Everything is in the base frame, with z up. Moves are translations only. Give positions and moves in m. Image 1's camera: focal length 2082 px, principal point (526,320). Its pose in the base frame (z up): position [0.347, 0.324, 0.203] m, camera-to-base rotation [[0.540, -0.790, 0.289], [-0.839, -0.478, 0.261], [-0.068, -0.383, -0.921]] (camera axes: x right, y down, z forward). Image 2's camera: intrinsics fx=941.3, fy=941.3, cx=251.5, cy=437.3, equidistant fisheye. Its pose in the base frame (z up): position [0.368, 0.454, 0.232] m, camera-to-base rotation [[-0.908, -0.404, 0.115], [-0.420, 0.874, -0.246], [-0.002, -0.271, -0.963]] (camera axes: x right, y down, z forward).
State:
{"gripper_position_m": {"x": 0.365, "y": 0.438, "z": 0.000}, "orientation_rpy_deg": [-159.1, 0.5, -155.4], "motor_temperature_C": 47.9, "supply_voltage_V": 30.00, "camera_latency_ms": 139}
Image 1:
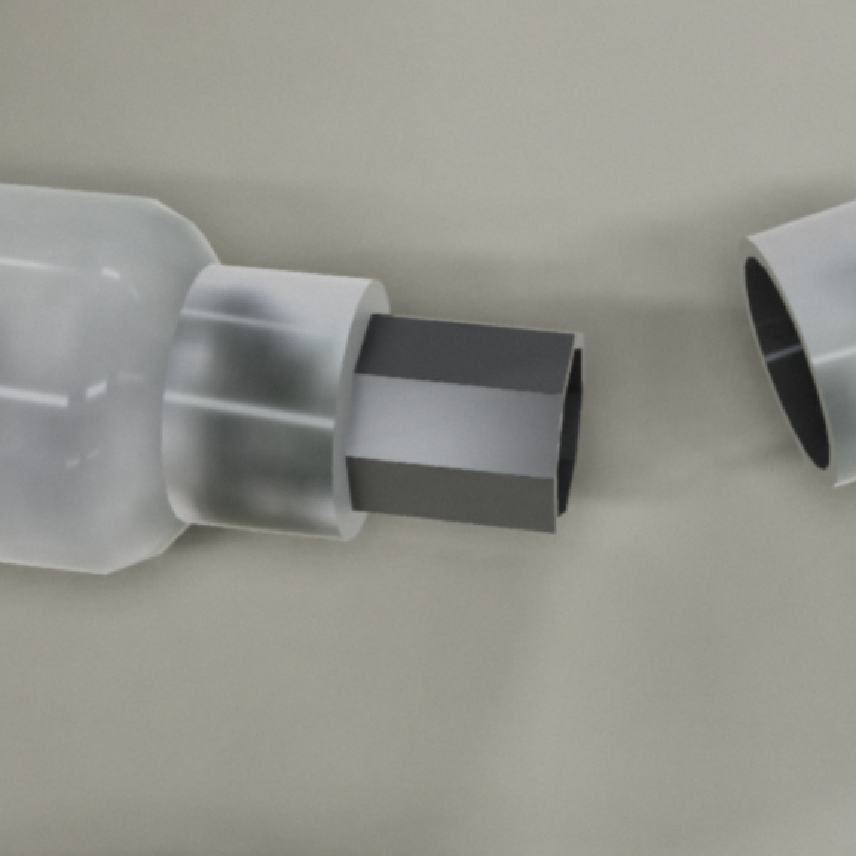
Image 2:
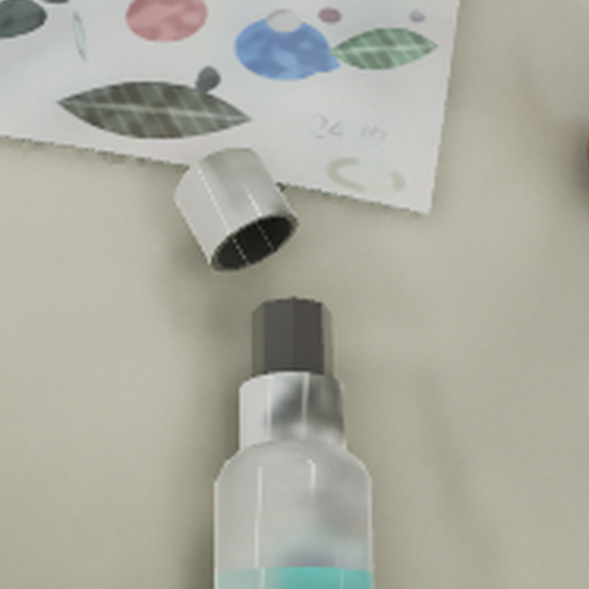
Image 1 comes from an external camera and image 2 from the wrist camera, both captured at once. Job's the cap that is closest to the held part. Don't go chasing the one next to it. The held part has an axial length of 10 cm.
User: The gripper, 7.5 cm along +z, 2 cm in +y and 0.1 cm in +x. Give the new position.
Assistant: {"x": 0.366, "y": 0.458, "z": 0.075}

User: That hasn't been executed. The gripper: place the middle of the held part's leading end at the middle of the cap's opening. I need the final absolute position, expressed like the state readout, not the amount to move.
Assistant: {"x": 0.381, "y": 0.424, "z": 0.000}

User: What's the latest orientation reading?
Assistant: [-159.1, 0.5, -155.4]
